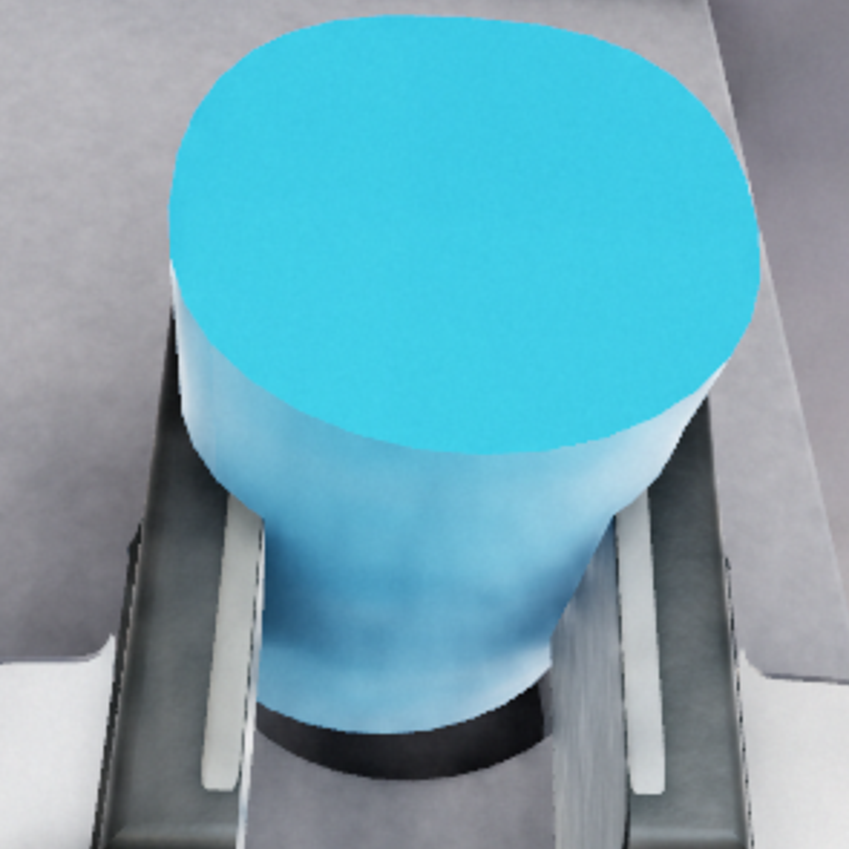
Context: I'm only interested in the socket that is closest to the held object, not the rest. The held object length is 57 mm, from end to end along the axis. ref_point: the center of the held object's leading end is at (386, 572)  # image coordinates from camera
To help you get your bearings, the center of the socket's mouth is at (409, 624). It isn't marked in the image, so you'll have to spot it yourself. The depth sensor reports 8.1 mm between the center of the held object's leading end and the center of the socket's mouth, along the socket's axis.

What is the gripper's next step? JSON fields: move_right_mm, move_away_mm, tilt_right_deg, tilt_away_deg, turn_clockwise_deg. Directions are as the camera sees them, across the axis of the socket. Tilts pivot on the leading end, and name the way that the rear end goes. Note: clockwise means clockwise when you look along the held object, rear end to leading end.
{"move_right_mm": 3.0, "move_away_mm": -0.3, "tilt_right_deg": -1, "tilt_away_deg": 6, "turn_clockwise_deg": 0}
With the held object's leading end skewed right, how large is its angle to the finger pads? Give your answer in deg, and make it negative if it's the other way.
-1
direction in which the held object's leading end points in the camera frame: [-0.17, 0.50, 0.85]
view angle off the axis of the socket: 21°
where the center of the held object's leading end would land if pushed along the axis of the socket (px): (376, 610)
